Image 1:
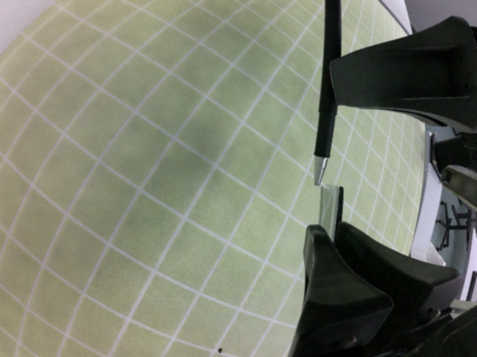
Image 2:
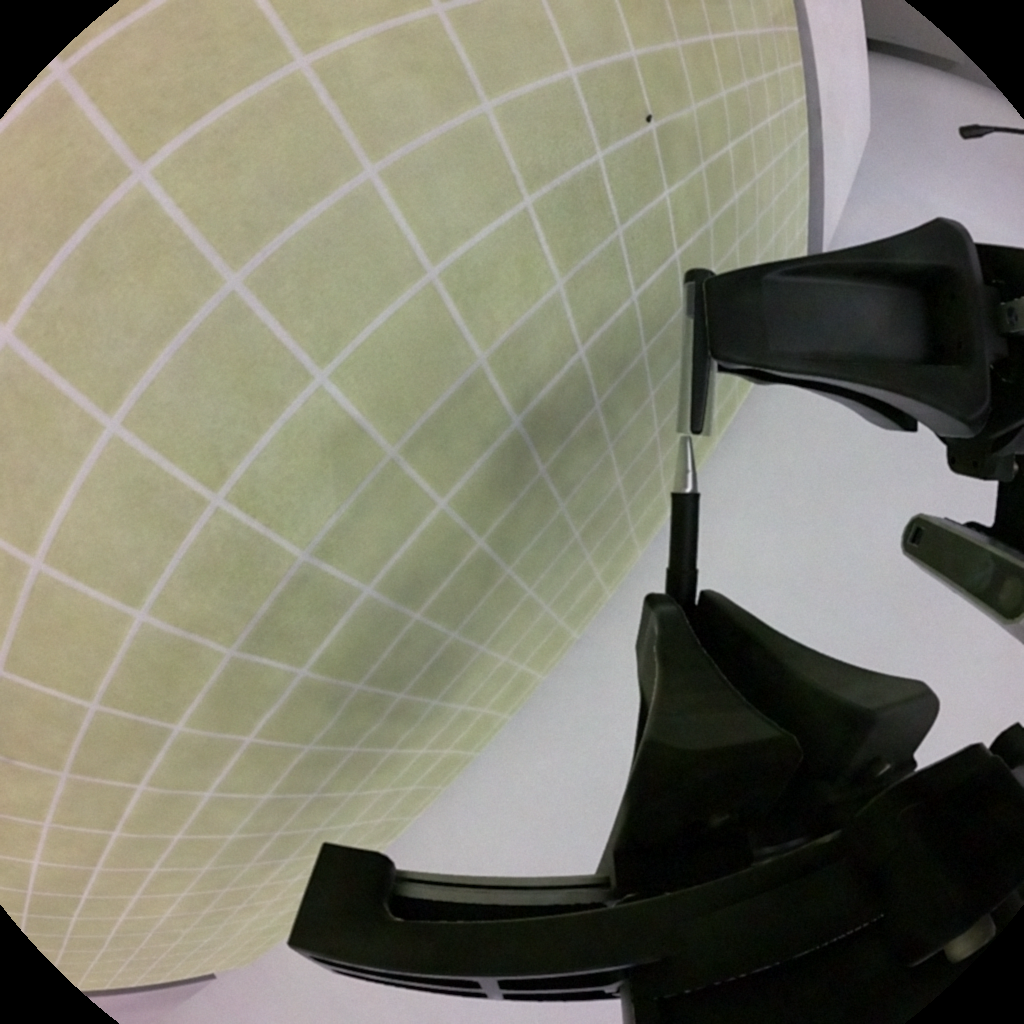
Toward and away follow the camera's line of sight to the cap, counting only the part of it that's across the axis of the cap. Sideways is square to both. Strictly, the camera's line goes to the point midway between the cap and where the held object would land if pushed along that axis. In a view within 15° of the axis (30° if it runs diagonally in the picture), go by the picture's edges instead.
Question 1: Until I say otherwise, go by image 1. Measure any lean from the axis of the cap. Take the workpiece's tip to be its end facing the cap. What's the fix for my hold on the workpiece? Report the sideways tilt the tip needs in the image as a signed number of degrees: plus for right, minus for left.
8°
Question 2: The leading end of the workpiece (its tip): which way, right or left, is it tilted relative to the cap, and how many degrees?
Left, 8°
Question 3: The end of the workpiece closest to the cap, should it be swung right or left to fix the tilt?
It should be swung right.
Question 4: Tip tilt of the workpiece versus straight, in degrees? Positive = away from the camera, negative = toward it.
+3°
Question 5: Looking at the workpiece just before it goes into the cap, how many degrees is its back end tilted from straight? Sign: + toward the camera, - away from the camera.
+3°
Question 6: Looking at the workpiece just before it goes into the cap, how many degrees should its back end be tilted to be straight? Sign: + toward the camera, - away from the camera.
-3°
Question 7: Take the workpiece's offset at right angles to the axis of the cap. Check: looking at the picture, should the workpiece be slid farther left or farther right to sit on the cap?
Farther right
